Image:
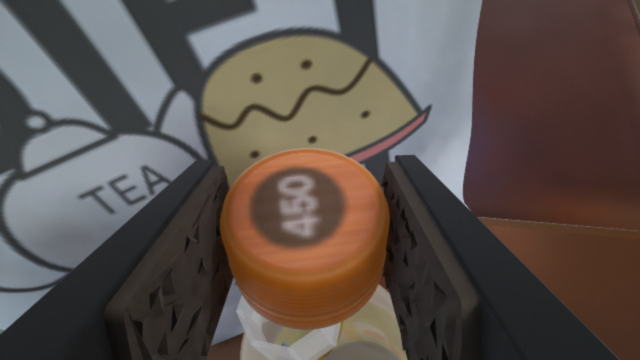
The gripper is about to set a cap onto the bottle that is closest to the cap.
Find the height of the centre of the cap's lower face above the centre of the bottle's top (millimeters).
21

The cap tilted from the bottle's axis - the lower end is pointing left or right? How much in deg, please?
11° left

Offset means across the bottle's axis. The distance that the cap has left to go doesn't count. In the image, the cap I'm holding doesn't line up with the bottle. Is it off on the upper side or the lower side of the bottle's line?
upper

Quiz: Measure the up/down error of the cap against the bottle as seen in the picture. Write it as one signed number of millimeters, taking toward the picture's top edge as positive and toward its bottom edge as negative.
+1 mm

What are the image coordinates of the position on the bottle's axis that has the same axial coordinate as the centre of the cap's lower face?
[256, 265]

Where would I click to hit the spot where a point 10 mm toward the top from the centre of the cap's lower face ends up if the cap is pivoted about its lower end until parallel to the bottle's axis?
[296, 233]

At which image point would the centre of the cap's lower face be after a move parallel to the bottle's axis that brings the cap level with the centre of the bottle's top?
[328, 293]

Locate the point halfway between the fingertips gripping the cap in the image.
[307, 217]

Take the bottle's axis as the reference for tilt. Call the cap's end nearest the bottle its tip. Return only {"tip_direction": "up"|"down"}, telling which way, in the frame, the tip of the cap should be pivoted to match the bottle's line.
{"tip_direction": "up"}

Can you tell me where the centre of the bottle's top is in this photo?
[284, 300]
